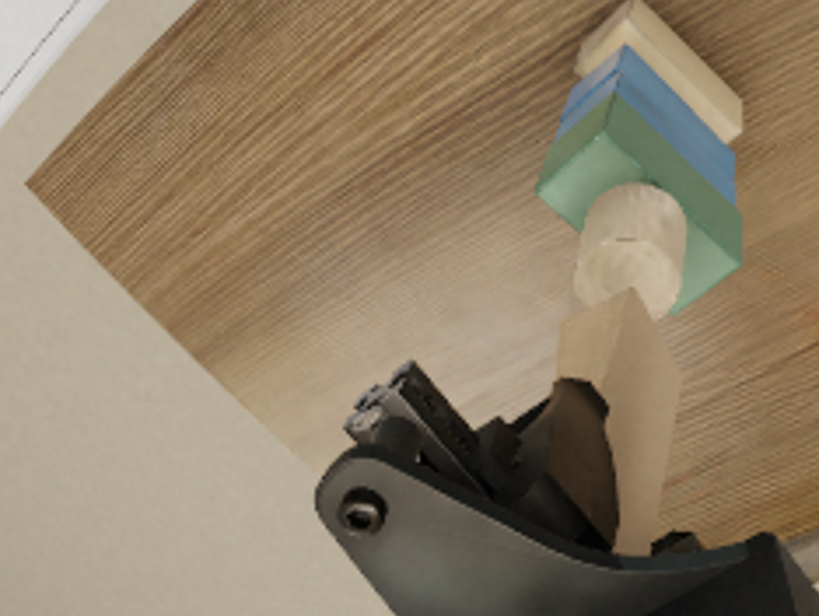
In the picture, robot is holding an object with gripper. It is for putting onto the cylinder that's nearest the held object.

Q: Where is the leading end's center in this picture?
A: [625, 346]
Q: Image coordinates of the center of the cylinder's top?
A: [626, 285]
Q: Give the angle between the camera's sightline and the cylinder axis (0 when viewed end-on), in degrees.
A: 35°
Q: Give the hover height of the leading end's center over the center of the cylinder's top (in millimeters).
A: 26.8 mm
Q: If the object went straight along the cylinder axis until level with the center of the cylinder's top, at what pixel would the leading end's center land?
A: [634, 285]
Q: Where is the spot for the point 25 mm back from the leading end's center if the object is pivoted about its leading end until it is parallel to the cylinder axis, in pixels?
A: [615, 414]
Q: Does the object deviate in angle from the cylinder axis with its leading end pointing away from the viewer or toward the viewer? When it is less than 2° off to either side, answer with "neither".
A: away
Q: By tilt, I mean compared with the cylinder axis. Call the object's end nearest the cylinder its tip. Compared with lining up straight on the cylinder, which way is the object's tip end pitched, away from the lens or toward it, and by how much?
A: Away from the lens, 13°
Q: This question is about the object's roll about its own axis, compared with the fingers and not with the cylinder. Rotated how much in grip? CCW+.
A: -8°
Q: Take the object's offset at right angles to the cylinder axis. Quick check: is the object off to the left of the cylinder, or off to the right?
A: It's off to the right.
